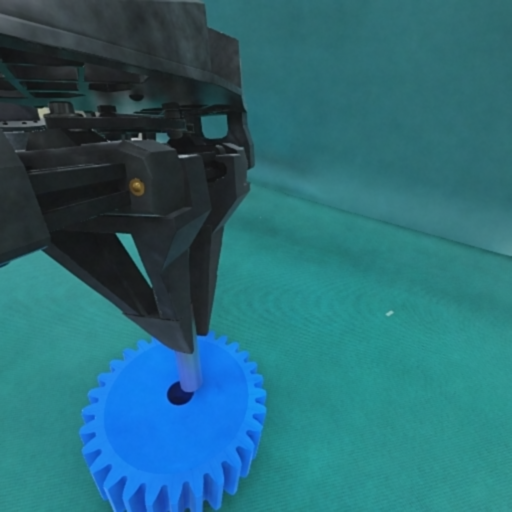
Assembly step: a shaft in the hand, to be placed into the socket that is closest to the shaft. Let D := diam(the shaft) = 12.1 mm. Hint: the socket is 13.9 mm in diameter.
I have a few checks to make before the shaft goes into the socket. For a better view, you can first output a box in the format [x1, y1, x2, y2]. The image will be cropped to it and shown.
[150, 330, 250, 430]
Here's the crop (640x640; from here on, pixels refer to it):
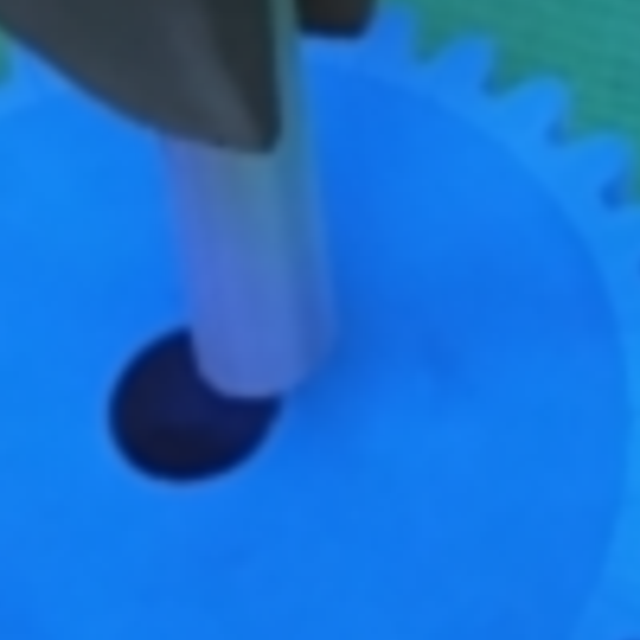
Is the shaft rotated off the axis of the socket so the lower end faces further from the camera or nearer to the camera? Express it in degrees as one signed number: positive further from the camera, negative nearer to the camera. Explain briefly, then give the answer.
If it were straight, the shaft would be seen about 33° from end-on
It's seen about 43° from end-on
Its top leans 43 - 33 = 10° further from the camera, so its lower end points nearer to the camera
Answer: -10
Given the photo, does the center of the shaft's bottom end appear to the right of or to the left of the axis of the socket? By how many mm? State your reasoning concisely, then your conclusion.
Lower end at [267, 342], socket at [196, 399]
Gap along the axis ≈ 5.9 mm
Pushed straight in, it lands at [268, 382]
Its miss has a component of 72.5 px to the right
Scale that way ≈ 11.79 px/mm
Offset = 72.5 / 11.79 = 6.1 mm
Answer: 6.1 mm right
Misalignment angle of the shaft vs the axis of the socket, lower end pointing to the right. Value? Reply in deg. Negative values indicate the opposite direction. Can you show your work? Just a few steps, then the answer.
Lower end at [267, 342]
10 mm back along its center line: [254, 255]
If it were straight, that would be at [266, 270]
The difference has a component of 11.8 px to the left
At about 12.24 px/mm, that's 11.8 / 12.24 = 1.0 mm
Its top leans asin(1.0 / 10) = 6° that way, so its lower end points to the right
Answer: 6
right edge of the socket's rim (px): [278, 387]
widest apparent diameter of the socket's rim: 171 px
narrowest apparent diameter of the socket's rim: 142 px
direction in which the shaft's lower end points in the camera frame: [0.02, 0.92, 0.40]
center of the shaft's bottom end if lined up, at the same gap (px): [194, 359]
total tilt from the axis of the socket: 11°
